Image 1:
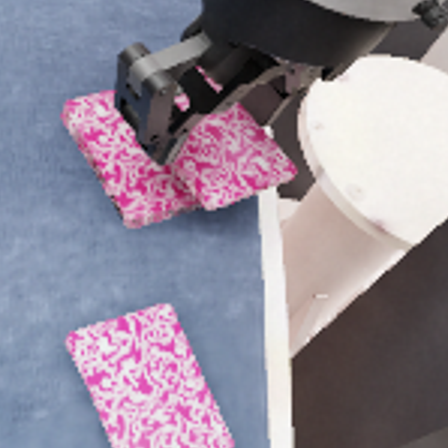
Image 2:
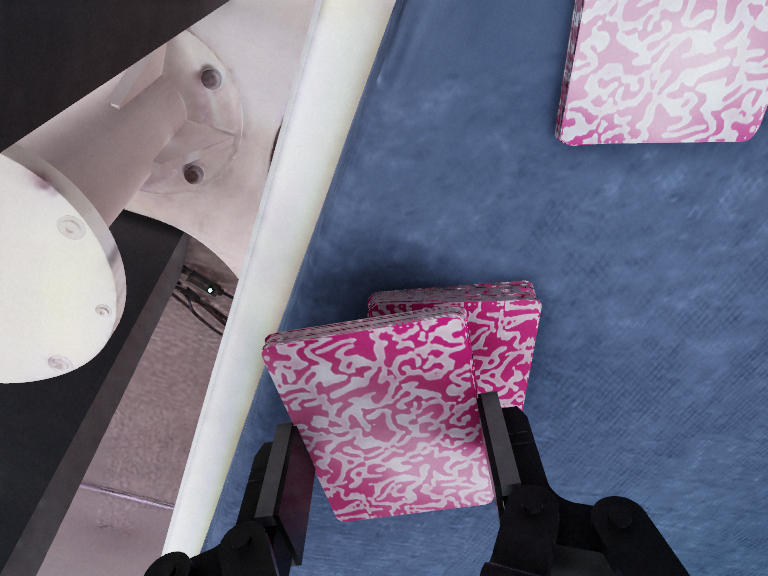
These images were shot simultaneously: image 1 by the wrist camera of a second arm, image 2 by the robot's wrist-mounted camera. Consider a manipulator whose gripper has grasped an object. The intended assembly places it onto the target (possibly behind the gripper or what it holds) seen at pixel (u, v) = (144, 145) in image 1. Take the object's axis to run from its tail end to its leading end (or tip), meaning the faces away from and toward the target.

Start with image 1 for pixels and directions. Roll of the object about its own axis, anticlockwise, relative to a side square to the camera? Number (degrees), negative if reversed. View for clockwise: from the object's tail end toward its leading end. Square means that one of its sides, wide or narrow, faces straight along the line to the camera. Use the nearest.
-35.3
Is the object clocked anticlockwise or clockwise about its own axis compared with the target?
anticlockwise
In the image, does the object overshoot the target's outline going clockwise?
No.
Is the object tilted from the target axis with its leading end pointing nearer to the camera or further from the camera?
nearer
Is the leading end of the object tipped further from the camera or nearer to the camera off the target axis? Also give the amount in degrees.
nearer, 2.5°
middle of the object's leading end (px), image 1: [204, 134]
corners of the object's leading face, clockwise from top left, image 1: [109, 96], [198, 64], [296, 178], [208, 213]
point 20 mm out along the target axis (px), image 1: [149, 126]
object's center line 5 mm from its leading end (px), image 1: [206, 129]
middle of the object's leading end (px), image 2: [391, 422]
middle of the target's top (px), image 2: [450, 397]
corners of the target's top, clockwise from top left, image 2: [369, 306], [545, 299], [513, 469], [375, 475]
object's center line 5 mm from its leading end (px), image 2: [391, 434]
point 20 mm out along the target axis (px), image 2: [459, 439]
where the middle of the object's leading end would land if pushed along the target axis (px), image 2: [387, 372]
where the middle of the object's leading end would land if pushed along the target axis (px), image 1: [195, 155]
